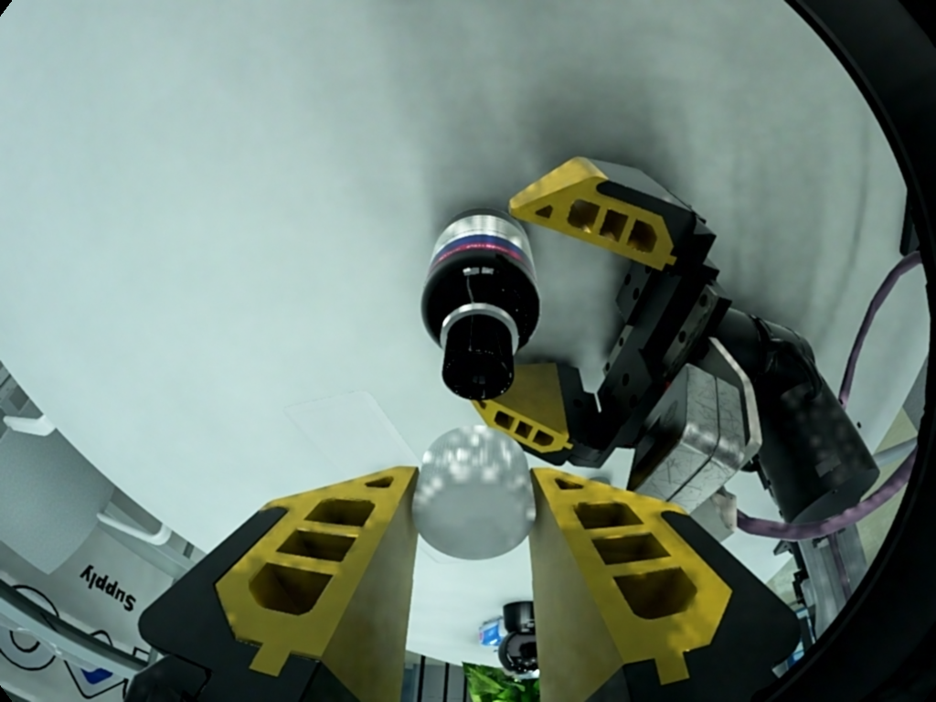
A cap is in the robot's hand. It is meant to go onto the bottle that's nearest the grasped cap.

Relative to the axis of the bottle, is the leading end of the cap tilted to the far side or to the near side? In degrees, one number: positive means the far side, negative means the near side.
+24
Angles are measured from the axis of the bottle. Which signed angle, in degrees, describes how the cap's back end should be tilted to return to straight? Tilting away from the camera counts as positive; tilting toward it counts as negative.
+24°
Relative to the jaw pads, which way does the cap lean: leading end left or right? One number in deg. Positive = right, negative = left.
+1
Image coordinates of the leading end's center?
[475, 472]
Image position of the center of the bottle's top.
[477, 375]
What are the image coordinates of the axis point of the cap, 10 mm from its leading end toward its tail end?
[474, 495]
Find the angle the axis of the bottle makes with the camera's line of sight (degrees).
43 degrees
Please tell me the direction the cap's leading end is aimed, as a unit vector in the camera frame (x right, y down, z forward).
[0.04, -0.26, 0.96]
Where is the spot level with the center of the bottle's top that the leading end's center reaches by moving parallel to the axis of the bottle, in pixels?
[479, 376]
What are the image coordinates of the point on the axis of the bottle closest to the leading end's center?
[473, 472]
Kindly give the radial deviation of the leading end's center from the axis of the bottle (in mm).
0.4 mm
